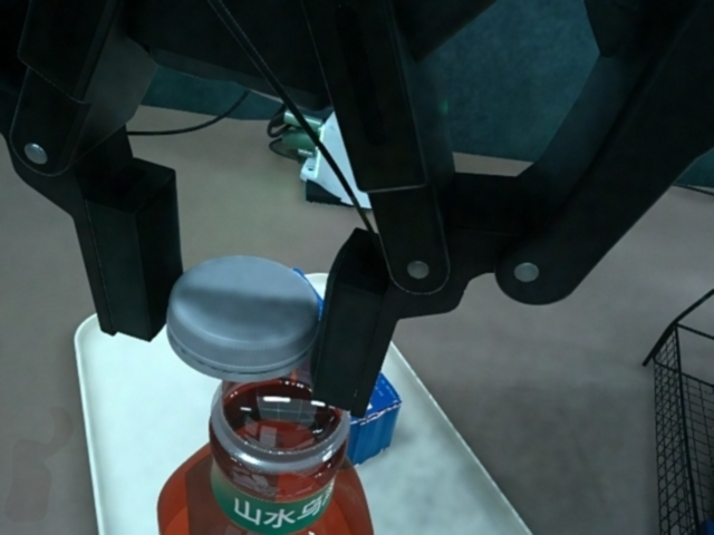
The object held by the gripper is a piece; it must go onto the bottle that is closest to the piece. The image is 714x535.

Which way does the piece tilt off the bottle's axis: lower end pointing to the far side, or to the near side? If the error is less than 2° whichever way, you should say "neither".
near side
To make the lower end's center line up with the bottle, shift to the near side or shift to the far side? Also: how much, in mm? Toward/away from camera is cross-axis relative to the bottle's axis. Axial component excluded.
near side, 8 mm
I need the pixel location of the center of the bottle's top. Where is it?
(286, 375)
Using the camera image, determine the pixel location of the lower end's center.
(243, 327)
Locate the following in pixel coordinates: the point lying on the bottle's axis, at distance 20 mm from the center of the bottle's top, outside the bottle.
(293, 323)
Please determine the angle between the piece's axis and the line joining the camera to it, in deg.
48.1°
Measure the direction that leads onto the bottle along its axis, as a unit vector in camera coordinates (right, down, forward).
[-0.17, 0.79, 0.59]
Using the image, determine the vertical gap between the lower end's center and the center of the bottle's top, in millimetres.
10 mm
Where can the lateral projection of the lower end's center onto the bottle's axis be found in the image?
(290, 351)
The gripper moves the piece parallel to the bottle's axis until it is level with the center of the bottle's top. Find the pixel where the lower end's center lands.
(242, 351)
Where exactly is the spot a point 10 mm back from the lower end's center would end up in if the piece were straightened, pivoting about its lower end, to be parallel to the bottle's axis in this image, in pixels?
(245, 300)
